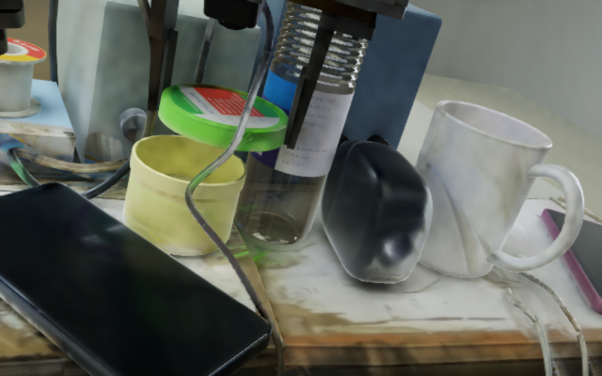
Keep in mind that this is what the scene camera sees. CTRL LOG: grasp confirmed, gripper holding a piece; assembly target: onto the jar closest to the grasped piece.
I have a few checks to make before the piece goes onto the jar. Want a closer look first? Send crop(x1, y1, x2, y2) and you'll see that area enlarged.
crop(70, 0, 330, 260)
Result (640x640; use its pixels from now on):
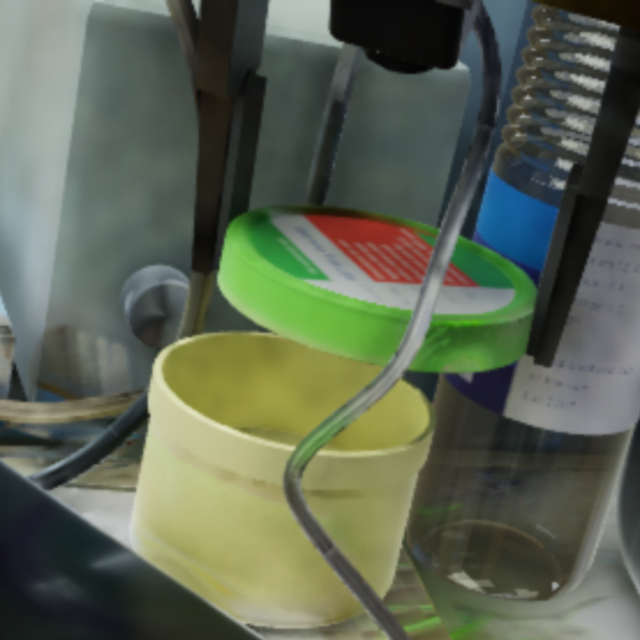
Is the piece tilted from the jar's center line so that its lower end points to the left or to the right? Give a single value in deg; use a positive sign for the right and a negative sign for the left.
1
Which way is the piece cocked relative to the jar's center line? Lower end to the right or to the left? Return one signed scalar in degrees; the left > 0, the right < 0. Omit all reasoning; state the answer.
-1
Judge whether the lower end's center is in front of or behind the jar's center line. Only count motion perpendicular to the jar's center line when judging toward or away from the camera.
behind
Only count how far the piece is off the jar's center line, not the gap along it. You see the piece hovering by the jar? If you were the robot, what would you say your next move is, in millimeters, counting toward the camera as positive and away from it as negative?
+2.3 mm
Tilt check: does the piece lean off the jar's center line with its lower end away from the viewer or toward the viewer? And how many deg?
0°
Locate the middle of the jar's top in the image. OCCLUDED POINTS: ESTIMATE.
[298, 389]
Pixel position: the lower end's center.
[376, 307]
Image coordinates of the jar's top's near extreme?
[282, 447]
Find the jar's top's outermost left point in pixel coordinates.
[155, 357]
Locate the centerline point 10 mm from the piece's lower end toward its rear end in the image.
[385, 266]
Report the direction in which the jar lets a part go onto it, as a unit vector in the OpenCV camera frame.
[-0.26, 0.88, 0.39]
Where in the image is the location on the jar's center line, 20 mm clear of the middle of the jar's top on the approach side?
[315, 309]
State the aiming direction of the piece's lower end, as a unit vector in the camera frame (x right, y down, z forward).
[-0.25, 0.88, 0.40]
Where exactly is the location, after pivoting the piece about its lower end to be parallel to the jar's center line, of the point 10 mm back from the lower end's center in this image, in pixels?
[386, 266]
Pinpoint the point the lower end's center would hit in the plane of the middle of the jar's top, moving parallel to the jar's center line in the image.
[356, 397]
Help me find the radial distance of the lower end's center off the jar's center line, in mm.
13.5
